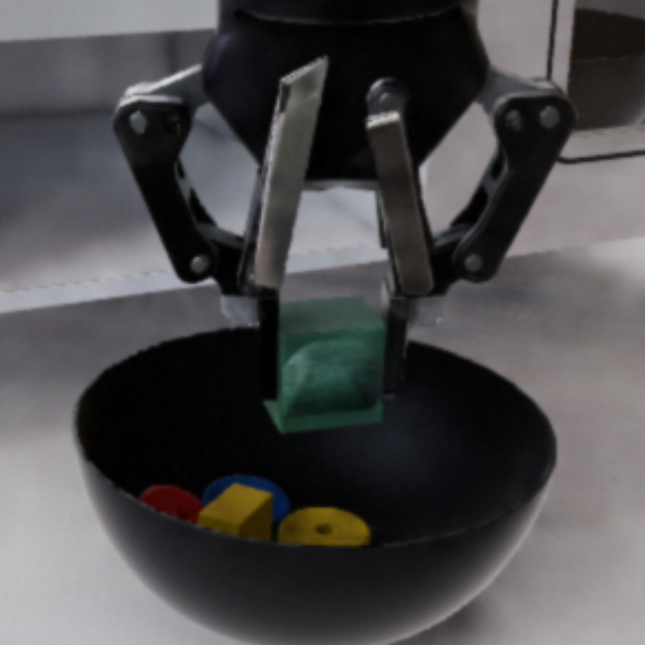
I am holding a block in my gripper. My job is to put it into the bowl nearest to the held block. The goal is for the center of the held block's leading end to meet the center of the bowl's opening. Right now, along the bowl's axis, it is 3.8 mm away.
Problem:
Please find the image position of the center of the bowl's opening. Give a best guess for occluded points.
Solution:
(311, 418)
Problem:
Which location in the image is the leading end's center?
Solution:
(319, 409)
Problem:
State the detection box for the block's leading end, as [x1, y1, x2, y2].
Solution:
[258, 386, 383, 434]
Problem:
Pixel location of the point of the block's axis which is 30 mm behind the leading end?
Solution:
(323, 330)
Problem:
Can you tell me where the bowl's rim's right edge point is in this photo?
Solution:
(550, 435)
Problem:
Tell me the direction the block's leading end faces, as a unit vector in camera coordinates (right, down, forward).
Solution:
[0.03, 0.84, 0.54]
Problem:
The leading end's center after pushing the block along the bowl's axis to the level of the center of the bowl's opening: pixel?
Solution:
(318, 419)
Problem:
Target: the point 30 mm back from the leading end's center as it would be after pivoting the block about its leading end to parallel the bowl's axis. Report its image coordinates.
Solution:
(326, 331)
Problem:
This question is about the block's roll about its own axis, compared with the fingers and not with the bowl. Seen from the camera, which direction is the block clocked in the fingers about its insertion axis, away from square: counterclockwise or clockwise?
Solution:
counterclockwise
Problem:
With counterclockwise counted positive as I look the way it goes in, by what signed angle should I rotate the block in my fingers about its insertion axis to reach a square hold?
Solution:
-14°
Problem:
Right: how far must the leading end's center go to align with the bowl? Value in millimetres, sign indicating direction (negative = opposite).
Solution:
-3
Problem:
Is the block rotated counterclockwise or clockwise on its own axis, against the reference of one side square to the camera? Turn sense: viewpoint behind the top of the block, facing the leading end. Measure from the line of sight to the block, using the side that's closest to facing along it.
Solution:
counterclockwise
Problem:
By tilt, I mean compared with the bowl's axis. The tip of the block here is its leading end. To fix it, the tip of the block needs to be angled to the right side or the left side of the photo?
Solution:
It needs to be angled to the left side.
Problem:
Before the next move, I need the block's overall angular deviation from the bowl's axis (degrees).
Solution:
2°
